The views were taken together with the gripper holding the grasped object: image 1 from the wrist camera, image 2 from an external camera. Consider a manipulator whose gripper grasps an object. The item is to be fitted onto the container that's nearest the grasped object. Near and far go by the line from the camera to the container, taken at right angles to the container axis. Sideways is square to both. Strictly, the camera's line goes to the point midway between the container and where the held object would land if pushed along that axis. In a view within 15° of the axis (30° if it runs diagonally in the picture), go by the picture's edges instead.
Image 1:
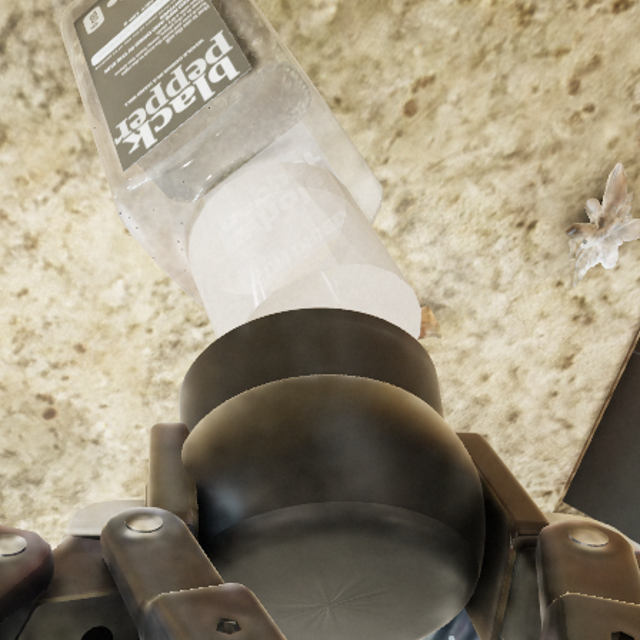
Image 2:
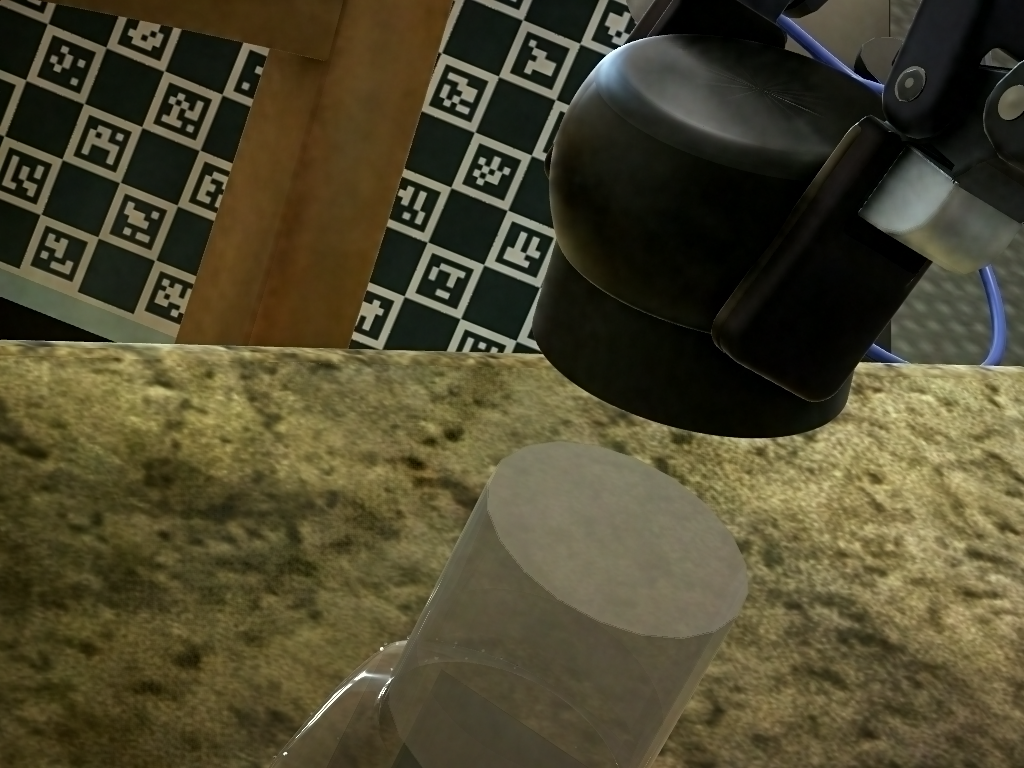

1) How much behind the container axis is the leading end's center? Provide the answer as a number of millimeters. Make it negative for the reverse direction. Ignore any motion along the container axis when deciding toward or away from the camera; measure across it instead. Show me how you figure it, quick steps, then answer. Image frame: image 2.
Image 2: leading end at (690, 358), container at (618, 536)
Image 1: leading end at (306, 401), container at (326, 346)
Let g be the gap along the axis, d the offset away from image 2's camera, and s the offset to the right in image 2
s ≈ -3.1 mm
In image 2 it looks 28.1 mm out along the axis: 0.82 g + 0.57 d = 28.1
In image 1 it looks 7.4 mm out along the axis: 0.71 g - 0.67 d - 0.23 s = 7.4
Solving: g = 23.7 mm, d = 15.2 mm
Answer: 15.2
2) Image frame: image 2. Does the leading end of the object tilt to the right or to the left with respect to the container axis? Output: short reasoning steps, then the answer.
Leading end at (690, 358)
30 mm back along its center line: (738, 174)
If it were straight, that would be at (774, 199)
The difference has a component of 43.8 px to the left
At about 7.02 px/mm, that's 43.8 / 7.02 = 6.2 mm
Its rear end leans asin(6.2 / 30) = 12° that way, so its leading end points to the right
Answer: Right
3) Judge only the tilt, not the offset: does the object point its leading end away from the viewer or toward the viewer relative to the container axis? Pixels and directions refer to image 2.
Toward
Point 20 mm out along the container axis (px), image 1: (358, 410)
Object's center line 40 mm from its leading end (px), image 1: (326, 586)
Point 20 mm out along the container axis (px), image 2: (672, 436)
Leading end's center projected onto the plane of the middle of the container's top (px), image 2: (627, 476)
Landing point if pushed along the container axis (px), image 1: (270, 323)
